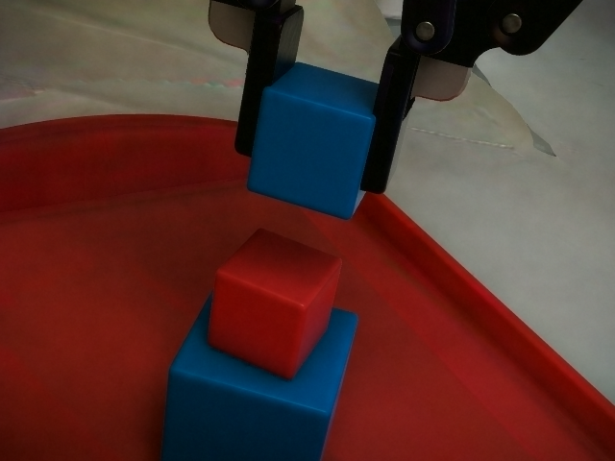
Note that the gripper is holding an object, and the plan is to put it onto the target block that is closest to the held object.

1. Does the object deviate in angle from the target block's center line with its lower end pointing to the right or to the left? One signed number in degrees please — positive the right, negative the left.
-1
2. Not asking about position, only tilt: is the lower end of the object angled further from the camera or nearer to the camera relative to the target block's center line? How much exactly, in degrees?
5 degrees nearer
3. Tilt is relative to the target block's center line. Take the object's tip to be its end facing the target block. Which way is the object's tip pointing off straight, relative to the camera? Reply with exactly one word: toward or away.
toward
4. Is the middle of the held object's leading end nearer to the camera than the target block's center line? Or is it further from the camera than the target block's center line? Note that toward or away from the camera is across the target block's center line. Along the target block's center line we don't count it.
Nearer
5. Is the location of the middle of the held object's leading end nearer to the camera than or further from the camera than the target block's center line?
Nearer
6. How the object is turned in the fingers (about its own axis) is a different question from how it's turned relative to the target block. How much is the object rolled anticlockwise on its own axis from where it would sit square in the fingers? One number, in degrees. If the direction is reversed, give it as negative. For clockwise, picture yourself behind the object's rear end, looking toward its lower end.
-1
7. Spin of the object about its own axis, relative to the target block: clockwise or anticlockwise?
Anticlockwise
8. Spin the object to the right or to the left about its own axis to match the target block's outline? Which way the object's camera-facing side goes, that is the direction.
Left
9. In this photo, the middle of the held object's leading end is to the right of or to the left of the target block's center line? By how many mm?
4.4 mm right
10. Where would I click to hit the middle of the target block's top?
(281, 263)
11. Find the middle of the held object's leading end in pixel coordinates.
(311, 187)
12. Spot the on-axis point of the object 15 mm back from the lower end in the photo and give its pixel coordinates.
(321, 137)
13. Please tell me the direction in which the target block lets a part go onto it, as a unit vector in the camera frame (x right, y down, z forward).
[-0.16, 0.82, 0.54]
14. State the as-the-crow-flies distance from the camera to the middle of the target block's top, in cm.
25.0 cm
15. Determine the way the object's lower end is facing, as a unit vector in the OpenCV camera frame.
[-0.19, 0.87, 0.46]
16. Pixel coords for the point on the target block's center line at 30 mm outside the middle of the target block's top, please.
(296, 176)
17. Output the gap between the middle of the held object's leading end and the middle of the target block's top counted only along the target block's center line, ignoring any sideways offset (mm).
28.9
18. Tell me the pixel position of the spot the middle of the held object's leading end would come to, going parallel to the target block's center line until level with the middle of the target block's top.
(295, 270)
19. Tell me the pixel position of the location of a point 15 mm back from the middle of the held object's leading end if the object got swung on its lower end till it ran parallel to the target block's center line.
(320, 138)
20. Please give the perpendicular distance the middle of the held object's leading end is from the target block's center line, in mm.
5.0
